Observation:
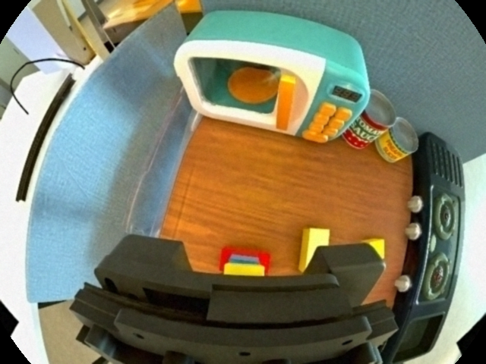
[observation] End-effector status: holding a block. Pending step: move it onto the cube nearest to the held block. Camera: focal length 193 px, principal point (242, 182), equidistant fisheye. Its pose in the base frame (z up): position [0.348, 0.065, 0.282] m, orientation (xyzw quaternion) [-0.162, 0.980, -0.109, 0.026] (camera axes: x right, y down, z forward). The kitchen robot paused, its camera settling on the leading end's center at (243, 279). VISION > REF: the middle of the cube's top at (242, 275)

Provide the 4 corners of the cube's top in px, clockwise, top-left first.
(228, 258), (260, 262), (255, 290), (224, 286)
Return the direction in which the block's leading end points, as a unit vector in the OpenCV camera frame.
[-0.01, 0.38, 0.92]
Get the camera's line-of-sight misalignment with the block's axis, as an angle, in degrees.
7
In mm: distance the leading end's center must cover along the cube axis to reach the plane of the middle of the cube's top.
Can't tell exactly when looking along the axis: probably 0 to 14 mm. A side view would settle it.
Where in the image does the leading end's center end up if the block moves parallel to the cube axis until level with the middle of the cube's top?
(243, 276)
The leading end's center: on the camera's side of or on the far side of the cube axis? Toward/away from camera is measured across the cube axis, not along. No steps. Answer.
far side
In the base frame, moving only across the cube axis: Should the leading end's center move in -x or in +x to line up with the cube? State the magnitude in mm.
1 mm +x
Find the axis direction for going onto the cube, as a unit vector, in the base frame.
[0.00, 0.00, -1.00]
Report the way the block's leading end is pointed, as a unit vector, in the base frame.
[-0.03, 0.17, -0.99]
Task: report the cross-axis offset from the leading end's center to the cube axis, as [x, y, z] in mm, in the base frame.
[1.4, -1.4, 0.0]
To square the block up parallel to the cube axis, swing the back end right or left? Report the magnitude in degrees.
Unclear from this view: somewhere between 14° left and 14° right. A closer look or another angle would help.
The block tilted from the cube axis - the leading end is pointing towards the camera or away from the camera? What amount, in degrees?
Hard to tell from this view: somewhere between 13° towards and 16° away. A closer look or another angle would help.
